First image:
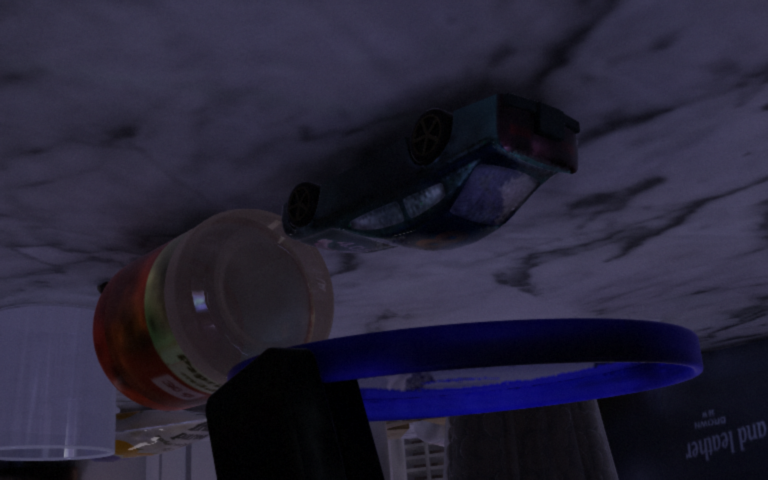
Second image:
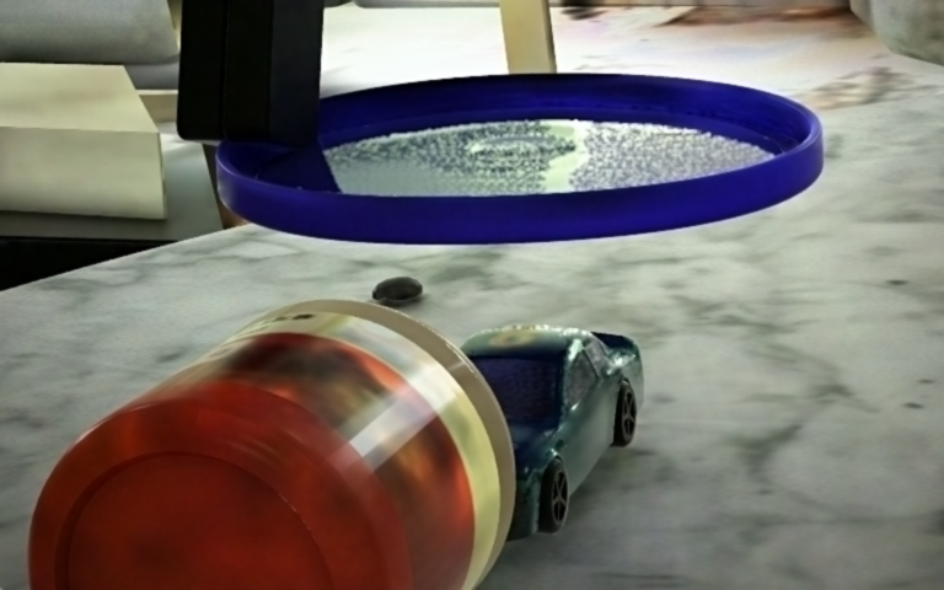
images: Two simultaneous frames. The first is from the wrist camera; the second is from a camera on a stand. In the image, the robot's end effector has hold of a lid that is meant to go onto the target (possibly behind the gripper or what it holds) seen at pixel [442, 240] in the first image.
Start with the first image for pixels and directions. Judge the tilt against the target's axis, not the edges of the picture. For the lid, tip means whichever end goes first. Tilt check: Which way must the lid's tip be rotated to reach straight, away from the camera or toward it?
The tip must be rotated 1.7° away from the camera.
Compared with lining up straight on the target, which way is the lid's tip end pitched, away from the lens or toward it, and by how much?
Toward the lens, 1.7°
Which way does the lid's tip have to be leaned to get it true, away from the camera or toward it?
Away
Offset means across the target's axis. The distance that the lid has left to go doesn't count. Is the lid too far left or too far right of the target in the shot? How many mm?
Right, 1 mm
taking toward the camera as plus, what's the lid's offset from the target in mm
-2 mm
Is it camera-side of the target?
No.
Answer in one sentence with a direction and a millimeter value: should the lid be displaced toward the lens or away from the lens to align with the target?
It should be displaced 2 mm toward the lens.
